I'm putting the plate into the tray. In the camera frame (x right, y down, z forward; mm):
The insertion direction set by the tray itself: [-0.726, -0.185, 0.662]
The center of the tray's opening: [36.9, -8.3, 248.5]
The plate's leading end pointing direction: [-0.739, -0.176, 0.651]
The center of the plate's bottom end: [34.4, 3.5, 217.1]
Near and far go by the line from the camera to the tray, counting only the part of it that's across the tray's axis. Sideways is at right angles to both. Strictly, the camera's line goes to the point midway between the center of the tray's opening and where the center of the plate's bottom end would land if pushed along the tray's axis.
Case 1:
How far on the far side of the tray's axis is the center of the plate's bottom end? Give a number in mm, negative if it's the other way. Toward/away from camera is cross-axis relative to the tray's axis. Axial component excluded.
-23.8

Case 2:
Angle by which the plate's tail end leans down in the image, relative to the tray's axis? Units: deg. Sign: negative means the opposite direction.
-1

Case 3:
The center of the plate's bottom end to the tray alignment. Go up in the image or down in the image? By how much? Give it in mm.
Up, 10.7 mm

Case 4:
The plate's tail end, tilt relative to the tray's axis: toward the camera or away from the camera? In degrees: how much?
Away, 1 deg
